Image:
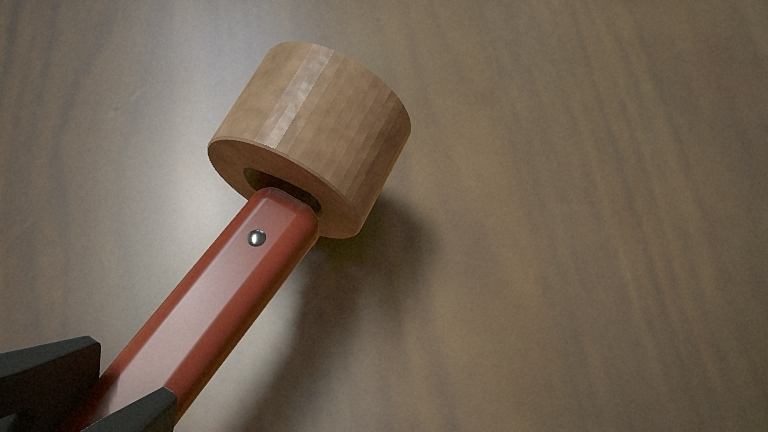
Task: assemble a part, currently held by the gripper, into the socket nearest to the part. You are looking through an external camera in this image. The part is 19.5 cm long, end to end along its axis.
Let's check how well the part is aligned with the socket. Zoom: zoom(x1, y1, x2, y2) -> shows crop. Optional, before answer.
zoom(0, 32, 400, 432)
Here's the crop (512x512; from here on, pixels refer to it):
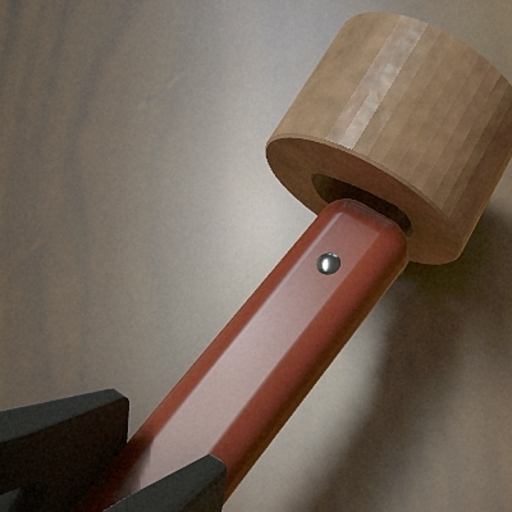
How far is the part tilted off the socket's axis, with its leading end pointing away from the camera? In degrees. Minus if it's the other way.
2
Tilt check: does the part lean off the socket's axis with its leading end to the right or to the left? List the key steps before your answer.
Leading end at [379, 219]
30 mm back along its center line: [274, 351]
If it were straight, that would be at [295, 366]
The difference has a component of 25.8 px to the left
At about 6.08 px/mm, that's 25.8 / 6.08 = 4.2 mm
Its rear end leans asin(4.2 / 30) = 8° that way, so its leading end points to the right
So: Right
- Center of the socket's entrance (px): [361, 205]
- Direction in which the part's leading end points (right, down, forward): [0.53, -0.74, 0.42]
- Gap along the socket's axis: 1.3 mm
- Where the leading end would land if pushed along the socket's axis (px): [383, 213]
